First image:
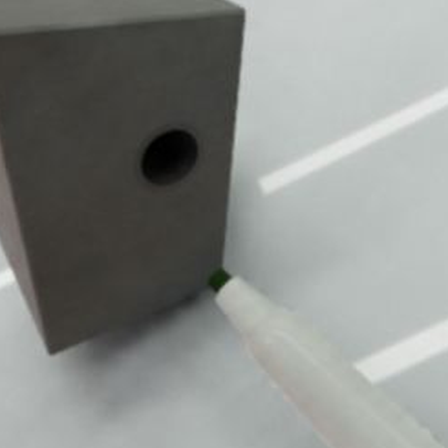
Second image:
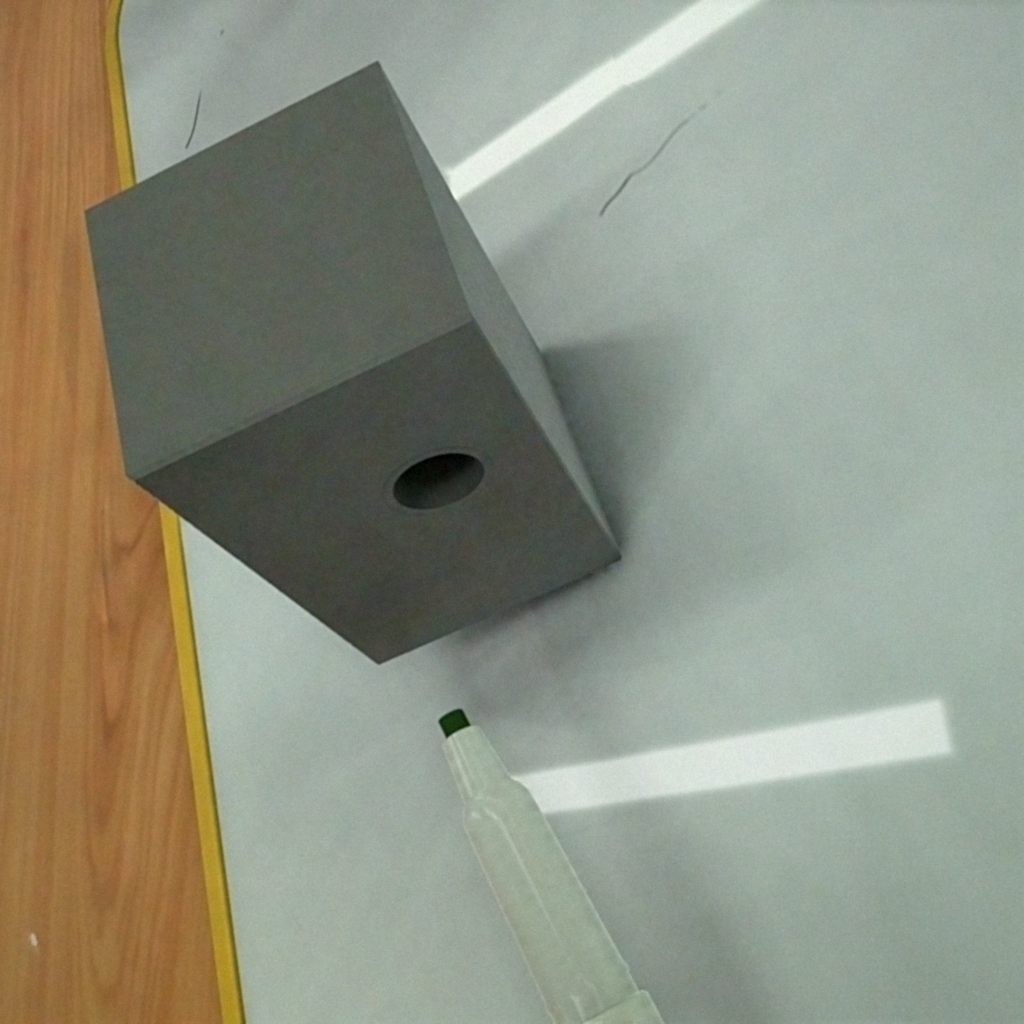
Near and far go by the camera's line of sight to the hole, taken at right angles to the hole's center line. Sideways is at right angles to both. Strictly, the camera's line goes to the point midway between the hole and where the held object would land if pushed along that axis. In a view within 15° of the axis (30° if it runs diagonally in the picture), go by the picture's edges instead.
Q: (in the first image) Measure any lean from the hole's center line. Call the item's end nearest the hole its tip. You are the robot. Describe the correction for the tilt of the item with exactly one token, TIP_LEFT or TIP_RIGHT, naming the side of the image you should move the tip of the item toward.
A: TIP_RIGHT

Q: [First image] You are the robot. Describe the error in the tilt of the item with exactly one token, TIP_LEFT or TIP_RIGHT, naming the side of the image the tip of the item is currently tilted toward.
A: TIP_LEFT

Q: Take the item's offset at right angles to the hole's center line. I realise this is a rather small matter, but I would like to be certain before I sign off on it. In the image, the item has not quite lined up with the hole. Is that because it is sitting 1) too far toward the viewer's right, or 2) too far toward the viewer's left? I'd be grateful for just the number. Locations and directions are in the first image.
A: 2

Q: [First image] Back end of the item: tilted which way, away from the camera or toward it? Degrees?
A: Away from the camera, 11°
